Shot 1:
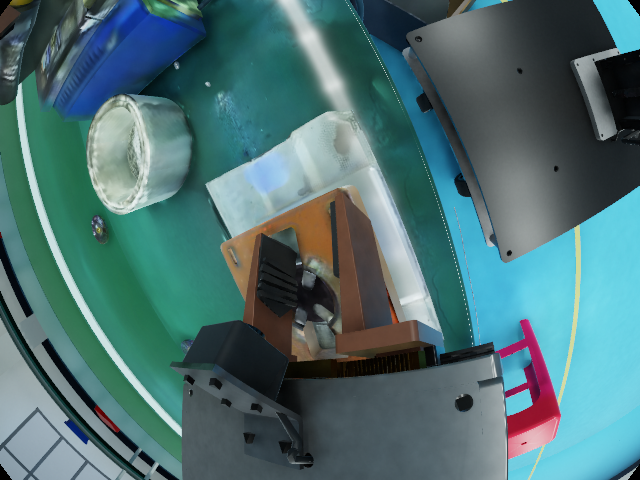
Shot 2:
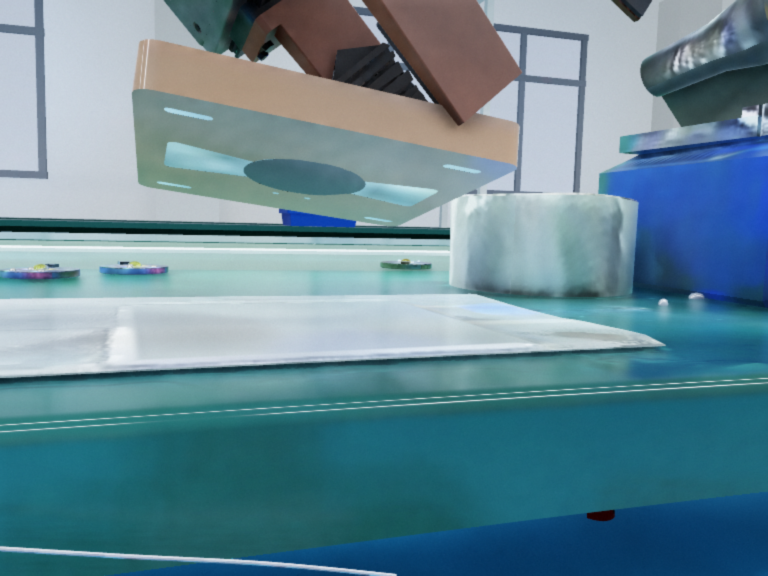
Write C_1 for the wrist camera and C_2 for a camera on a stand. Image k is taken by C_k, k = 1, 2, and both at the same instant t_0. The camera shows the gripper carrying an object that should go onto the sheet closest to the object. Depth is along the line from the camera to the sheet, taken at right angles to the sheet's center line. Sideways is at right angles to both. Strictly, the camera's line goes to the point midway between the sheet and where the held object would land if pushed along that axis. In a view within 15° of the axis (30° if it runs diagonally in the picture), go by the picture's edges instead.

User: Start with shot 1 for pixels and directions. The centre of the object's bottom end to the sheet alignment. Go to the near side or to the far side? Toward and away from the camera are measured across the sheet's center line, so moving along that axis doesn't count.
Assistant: far side
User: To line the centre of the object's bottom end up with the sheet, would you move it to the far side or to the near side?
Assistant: far side
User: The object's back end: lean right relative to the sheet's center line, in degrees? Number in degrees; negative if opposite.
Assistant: -13
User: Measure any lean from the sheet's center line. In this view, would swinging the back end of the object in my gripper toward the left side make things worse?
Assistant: Yes
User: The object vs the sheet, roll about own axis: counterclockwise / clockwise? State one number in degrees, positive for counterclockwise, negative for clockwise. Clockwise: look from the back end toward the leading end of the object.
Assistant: -1
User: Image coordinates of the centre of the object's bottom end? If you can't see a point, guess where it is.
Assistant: (314, 292)
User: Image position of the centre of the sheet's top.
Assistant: (326, 268)
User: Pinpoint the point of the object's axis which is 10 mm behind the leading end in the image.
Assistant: (307, 299)
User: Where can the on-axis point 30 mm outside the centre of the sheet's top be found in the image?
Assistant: (318, 286)
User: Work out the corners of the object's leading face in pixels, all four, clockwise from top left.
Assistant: (230, 238), (354, 182), (415, 349), (289, 360)
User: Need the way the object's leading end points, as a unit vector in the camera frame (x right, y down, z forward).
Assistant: [0.43, -0.28, 0.86]
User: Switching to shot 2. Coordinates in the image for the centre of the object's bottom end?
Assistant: (303, 177)
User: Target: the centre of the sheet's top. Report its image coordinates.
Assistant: (284, 317)
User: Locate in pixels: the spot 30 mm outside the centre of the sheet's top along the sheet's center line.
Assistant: (285, 230)
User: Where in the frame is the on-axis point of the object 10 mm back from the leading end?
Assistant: (306, 148)
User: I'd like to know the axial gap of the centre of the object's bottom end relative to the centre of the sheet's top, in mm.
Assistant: 48.3 mm
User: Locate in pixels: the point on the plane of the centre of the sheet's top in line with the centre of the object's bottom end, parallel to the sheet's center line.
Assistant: (301, 318)
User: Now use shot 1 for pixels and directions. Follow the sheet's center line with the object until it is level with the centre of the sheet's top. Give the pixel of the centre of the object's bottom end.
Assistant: (328, 261)
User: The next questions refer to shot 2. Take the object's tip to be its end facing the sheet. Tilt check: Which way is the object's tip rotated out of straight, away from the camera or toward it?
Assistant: The tip is rotated 12° toward the camera.
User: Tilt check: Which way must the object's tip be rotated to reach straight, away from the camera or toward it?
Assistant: The tip must be rotated 12° away from the camera.
